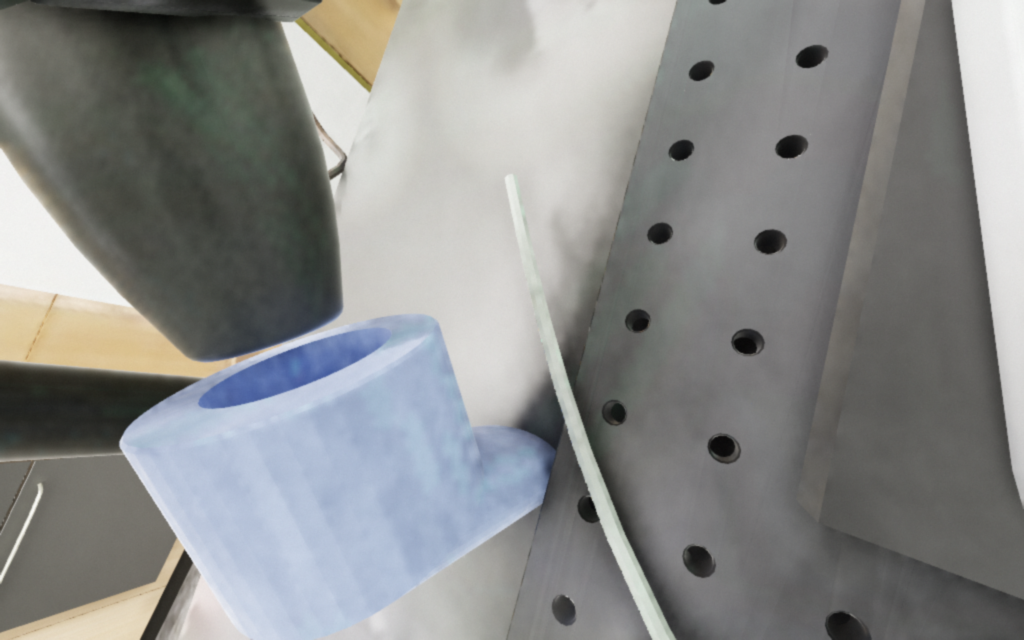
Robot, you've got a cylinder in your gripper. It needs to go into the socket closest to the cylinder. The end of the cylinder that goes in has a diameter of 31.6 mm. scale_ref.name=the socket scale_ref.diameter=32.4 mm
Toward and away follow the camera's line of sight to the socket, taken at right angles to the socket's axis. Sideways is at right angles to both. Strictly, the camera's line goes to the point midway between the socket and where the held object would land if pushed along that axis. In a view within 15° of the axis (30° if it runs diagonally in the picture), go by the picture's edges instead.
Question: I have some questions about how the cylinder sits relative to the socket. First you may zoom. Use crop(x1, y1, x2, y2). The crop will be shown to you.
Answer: crop(0, 80, 540, 620)
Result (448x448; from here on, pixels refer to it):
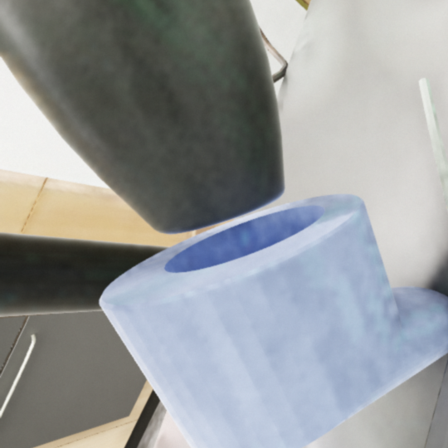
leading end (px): [229, 213]
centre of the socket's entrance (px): [253, 232]
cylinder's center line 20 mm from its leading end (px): [189, 124]
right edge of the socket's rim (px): [322, 206]
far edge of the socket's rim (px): [246, 221]
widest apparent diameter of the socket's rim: 170 px
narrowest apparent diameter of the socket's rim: 32 px
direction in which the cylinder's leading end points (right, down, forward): [0.24, 0.93, 0.26]
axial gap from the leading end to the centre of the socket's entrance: 5 mm
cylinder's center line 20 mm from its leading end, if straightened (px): [189, 124]
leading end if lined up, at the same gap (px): [243, 210]
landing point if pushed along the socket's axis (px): [238, 234]
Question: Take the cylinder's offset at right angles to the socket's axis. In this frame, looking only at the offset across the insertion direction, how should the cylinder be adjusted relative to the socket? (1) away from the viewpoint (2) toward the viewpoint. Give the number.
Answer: 2
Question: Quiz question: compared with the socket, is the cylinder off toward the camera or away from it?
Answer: Away from it
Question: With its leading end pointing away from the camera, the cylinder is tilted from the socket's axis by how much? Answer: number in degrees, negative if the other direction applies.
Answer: -1
